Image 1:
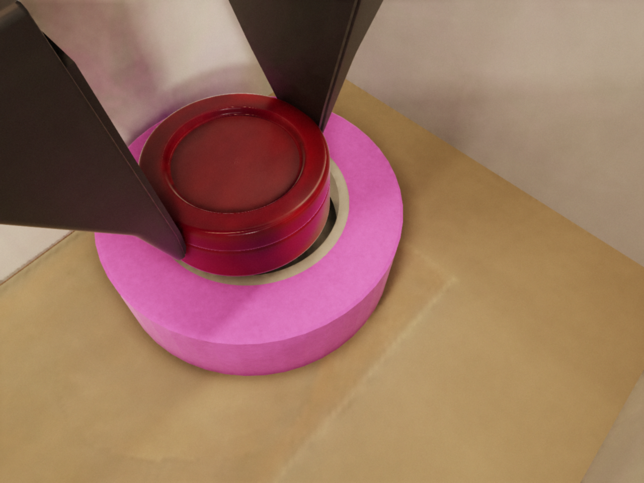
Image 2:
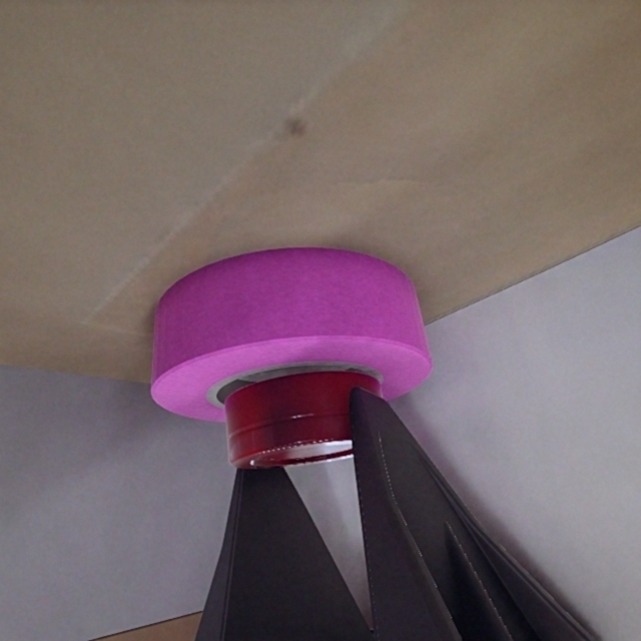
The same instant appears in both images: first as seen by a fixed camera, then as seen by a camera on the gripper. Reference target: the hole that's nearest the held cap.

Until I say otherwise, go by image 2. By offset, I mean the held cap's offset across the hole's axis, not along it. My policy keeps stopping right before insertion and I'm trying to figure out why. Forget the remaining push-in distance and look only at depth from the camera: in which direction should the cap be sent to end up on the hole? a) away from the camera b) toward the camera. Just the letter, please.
a

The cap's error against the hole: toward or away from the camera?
Toward

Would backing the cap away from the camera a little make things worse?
No

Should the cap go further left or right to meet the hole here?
left

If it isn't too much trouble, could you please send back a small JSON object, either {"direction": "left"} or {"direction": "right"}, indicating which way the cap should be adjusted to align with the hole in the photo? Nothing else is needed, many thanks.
{"direction": "left"}

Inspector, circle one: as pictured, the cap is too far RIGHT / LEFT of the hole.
Right
